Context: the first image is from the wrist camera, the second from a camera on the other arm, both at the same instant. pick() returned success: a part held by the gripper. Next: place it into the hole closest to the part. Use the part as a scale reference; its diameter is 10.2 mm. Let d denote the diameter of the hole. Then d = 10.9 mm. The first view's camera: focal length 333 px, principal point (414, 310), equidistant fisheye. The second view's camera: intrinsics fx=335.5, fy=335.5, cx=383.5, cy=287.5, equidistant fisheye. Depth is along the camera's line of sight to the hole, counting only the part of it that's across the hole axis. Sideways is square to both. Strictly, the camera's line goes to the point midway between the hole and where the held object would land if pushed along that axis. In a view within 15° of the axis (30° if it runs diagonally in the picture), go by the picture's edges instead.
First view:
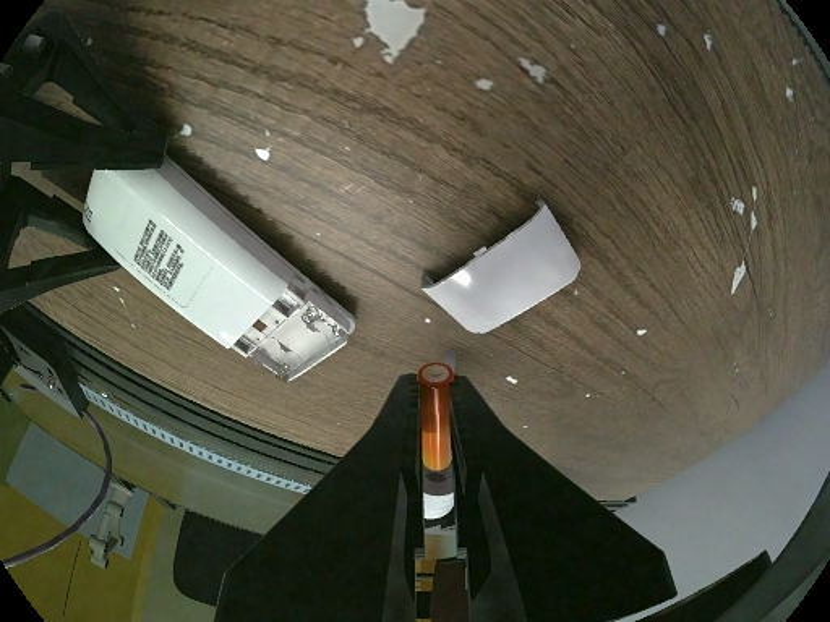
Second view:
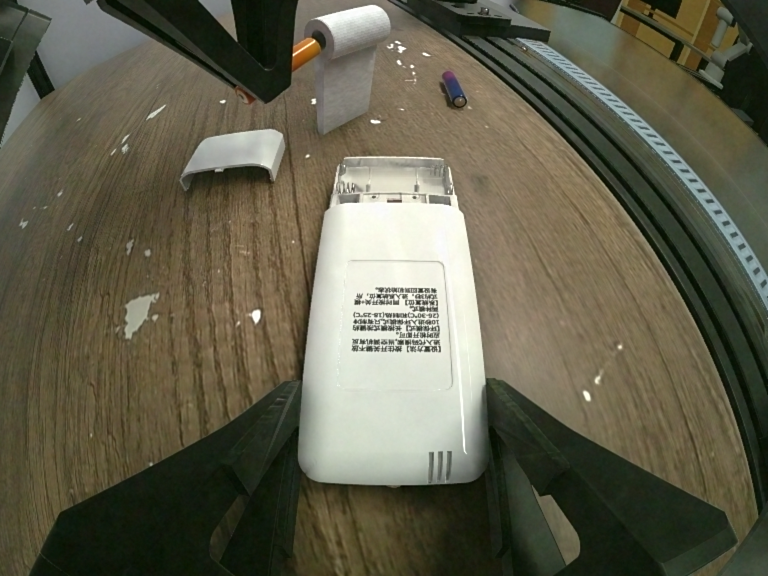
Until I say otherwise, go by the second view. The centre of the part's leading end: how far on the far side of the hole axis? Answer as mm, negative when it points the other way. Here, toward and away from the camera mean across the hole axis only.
0.3
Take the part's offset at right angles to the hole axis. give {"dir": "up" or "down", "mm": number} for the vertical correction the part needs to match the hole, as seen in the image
{"dir": "up", "mm": 1.9}
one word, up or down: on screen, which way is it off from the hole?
down
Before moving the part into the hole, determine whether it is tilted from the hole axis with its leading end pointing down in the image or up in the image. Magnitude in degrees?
up, 12°
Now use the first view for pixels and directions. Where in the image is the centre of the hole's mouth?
(437, 468)
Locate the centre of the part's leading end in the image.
(436, 460)
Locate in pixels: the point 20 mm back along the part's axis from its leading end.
(436, 426)
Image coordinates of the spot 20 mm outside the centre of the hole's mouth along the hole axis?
(442, 446)
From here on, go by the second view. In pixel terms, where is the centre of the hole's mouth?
(318, 40)
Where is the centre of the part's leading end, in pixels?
(313, 46)
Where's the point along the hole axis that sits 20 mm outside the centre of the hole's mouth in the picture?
(283, 53)
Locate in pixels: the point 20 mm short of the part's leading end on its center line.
(282, 66)
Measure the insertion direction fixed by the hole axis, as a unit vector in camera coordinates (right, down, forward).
[0.67, -0.64, 0.38]
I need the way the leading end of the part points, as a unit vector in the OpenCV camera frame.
[0.60, -0.76, 0.24]
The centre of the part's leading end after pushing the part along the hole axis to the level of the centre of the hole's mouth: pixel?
(319, 44)
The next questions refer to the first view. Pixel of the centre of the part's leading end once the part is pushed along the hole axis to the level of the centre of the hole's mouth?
(436, 463)
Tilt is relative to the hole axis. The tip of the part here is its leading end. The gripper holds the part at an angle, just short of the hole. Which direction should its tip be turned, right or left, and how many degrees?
Left, 6 degrees
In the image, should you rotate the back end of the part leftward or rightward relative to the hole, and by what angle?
Rightward, 6°
